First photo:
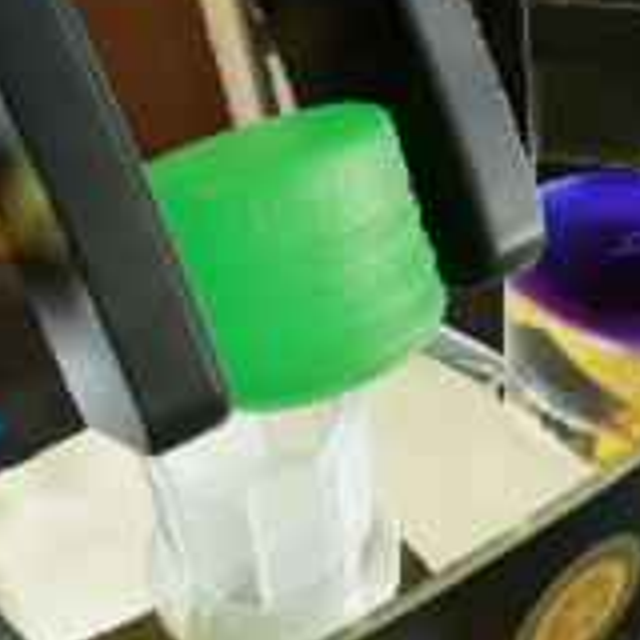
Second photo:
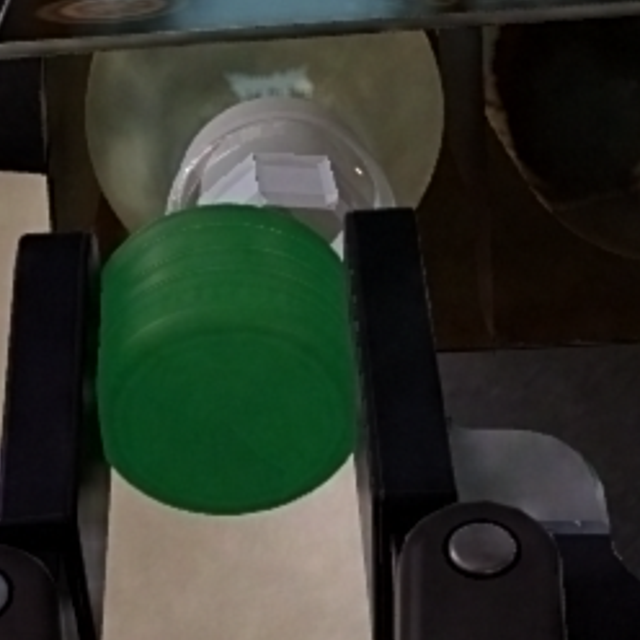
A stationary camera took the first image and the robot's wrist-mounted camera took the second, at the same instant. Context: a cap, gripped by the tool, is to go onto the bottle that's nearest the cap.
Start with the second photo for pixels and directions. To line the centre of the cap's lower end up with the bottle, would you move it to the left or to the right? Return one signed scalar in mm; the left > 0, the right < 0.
-6.7
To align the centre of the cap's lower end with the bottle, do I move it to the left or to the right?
right
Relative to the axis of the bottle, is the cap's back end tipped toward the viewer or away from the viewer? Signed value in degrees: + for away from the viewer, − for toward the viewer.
17
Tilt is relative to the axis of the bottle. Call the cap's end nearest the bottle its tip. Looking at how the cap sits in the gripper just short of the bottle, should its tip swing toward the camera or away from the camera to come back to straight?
Its tip should swing 17° away from the camera.
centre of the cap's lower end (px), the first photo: (304, 348)
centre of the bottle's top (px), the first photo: (244, 414)
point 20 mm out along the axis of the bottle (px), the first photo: (195, 206)
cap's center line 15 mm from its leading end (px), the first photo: (247, 179)
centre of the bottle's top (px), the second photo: (290, 284)
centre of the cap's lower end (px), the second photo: (223, 301)
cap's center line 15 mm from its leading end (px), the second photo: (228, 401)
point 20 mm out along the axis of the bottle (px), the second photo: (301, 360)
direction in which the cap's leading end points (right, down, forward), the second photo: [-0.04, -0.63, 0.78]
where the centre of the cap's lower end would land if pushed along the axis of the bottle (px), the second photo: (223, 289)
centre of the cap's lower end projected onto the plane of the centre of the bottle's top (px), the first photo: (309, 381)
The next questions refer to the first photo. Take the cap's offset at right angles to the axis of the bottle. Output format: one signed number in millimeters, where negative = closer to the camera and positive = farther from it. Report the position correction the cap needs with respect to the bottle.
-2.8
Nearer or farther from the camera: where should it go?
nearer
